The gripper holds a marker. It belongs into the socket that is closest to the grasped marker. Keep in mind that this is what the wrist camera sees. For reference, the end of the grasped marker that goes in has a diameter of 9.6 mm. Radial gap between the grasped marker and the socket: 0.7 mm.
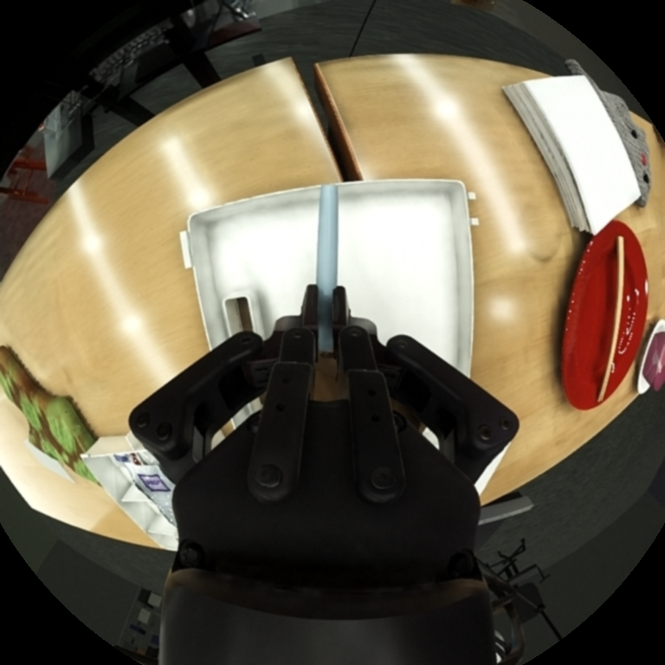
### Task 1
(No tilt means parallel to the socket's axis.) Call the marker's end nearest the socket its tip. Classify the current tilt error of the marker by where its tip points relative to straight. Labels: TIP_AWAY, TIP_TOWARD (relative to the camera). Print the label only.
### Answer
TIP_AWAY

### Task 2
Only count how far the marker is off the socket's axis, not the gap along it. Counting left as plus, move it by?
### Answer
-2.2 mm

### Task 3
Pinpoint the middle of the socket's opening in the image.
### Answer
[328, 355]

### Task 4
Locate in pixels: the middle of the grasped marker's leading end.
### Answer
[325, 354]

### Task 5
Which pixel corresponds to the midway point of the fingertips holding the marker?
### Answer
[326, 301]

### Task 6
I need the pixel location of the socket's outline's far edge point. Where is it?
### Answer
[328, 352]

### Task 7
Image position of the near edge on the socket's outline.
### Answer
[328, 358]

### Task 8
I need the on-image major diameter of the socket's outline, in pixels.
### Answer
17 px

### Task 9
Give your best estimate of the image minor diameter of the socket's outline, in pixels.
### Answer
6 px

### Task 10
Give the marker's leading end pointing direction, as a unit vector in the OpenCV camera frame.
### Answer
[-0.04, 0.80, 0.60]

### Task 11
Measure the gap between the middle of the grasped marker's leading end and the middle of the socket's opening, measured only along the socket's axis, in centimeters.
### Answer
0.11 cm

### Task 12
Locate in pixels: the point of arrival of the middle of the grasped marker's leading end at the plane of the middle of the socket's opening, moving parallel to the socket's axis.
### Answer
[325, 356]
